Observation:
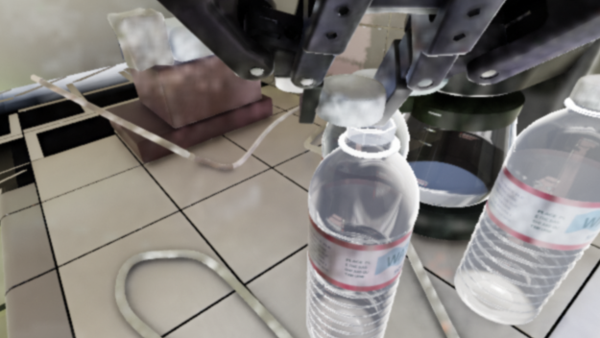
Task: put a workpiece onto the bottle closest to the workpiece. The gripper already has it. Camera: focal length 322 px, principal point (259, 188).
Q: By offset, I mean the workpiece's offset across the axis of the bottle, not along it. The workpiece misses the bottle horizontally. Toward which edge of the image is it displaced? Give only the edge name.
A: left
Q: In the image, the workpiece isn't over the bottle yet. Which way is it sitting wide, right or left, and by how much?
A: Left, 11.4 mm
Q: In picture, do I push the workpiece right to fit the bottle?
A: Yes
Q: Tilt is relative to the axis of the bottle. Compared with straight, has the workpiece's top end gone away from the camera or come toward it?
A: Toward
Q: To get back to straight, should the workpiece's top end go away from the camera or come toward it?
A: Away
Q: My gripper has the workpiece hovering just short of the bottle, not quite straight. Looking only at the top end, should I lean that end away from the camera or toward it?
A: Away from the camera.
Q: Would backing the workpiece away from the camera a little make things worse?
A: No
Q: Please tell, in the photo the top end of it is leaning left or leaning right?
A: right
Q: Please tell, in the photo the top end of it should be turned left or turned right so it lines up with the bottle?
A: left
